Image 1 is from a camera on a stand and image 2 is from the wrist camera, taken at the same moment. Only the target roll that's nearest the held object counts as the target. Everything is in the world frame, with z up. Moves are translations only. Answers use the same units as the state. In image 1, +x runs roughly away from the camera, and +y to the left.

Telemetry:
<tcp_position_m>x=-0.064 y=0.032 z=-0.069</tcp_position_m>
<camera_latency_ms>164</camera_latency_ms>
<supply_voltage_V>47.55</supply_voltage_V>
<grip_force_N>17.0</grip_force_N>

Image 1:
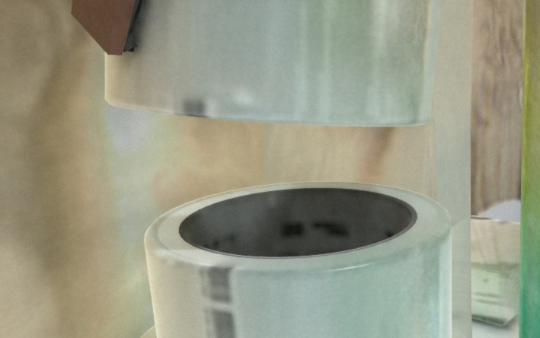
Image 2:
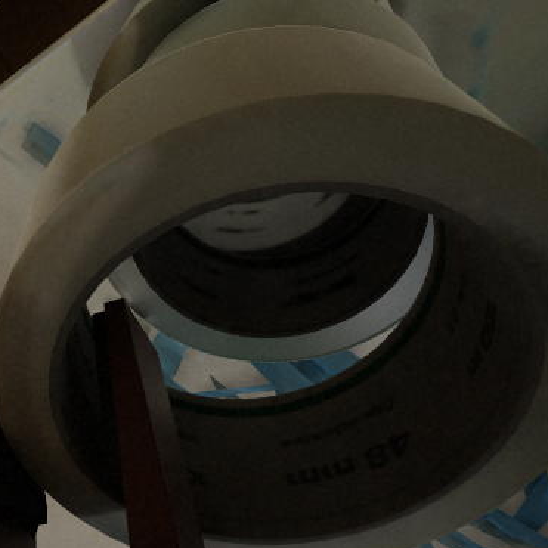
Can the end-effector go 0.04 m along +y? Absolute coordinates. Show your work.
Now at x=-0.064 y=0.032 z=-0.069
Move by x=0.000 y=0.040 z=0.000
x: -0.064 + 0.000 = -0.064
y: 0.032 + 0.040 = 0.072
z: -0.069 + 0.000 = -0.069
Answer: x=-0.064 y=0.072 z=-0.069

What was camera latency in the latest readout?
164 ms

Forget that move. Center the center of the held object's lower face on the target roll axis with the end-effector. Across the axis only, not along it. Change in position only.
x=-0.006 y=-0.007 z=0.000
